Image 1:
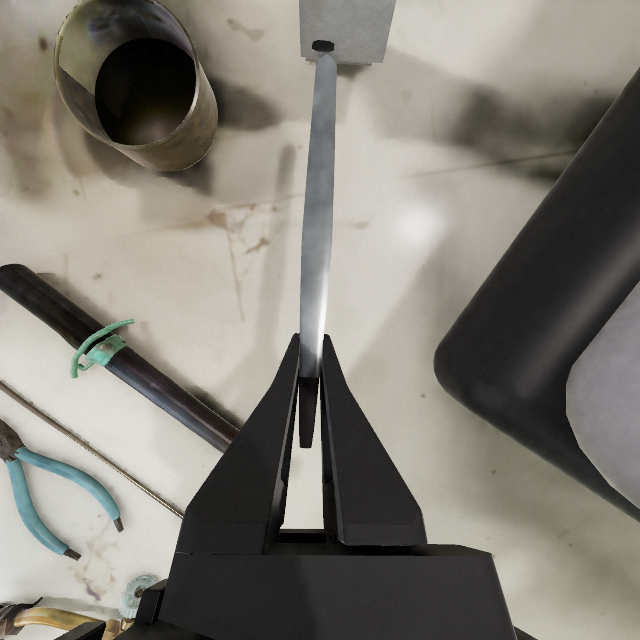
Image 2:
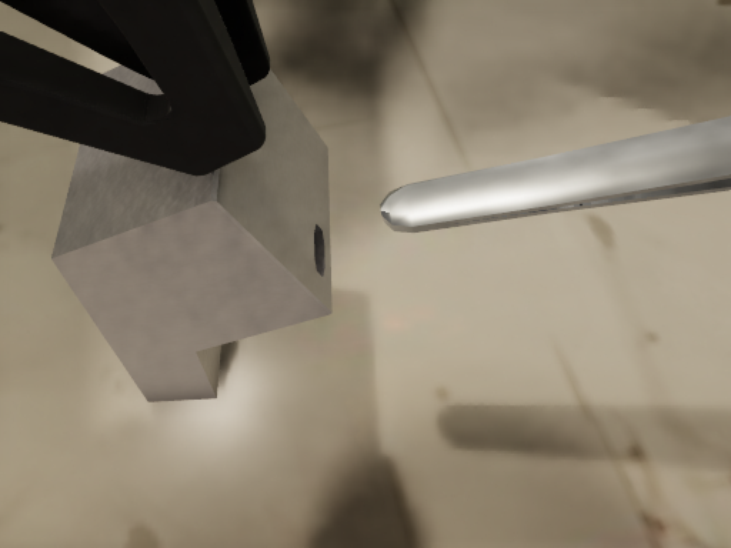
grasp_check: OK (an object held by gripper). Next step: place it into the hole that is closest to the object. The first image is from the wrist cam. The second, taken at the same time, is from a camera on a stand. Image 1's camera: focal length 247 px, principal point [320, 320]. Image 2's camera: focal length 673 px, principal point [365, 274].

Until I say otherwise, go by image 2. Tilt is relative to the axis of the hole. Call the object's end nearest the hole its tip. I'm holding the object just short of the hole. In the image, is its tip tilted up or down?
Up
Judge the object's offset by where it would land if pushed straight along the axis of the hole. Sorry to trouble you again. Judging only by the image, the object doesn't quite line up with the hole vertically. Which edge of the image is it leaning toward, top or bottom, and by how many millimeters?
Top, 3 mm
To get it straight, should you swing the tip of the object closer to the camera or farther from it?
farther
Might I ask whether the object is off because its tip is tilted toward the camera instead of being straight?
Yes
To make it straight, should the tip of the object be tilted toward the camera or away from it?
The tip should be tilted 9.5° away from the camera.
